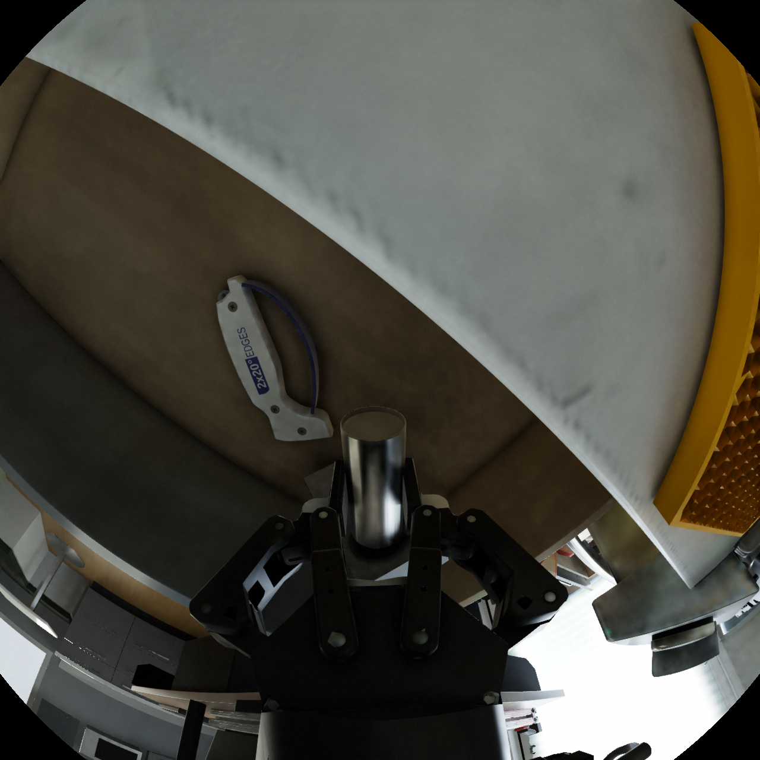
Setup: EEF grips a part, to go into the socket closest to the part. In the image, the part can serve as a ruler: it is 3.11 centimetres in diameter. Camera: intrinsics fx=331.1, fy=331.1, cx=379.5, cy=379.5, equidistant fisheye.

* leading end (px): [376, 528]
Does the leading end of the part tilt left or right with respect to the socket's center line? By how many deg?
14° left
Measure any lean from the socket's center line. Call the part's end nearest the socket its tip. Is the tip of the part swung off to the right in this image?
No.
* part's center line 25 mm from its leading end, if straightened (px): [365, 502]
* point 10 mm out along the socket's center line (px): [374, 526]
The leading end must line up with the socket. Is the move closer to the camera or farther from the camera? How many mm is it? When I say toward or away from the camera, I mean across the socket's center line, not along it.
1.9 mm closer
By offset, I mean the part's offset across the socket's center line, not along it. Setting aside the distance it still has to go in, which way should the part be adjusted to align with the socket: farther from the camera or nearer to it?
Nearer
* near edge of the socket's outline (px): [388, 556]
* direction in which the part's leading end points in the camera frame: [0.02, 0.91, 0.42]
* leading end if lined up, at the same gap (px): [376, 531]
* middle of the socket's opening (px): [378, 536]
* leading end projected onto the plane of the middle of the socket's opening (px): [379, 533]
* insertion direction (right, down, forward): [0.26, 0.87, 0.43]
